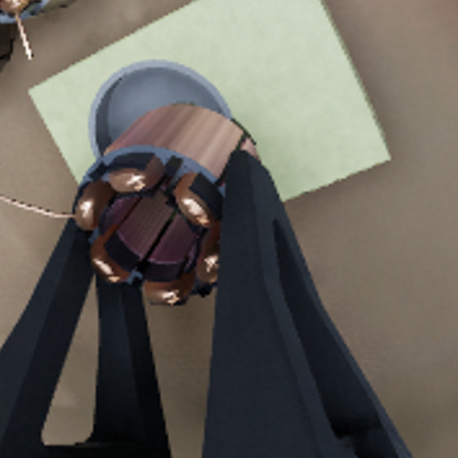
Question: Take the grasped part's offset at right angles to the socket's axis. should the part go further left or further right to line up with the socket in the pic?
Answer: further left
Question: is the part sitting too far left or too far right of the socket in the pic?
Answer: too far right
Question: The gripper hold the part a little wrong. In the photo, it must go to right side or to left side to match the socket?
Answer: Left side
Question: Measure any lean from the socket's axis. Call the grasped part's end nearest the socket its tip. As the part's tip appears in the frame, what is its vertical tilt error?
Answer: Tip tilted up
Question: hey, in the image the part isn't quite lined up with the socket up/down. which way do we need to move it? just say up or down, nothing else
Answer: up
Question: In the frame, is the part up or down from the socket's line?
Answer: It's down from the line in the frame.
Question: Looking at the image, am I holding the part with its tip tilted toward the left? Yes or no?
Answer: No
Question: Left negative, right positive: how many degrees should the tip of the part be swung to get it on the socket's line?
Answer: -3°
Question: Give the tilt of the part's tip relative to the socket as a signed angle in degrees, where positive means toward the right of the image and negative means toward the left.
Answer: +3°
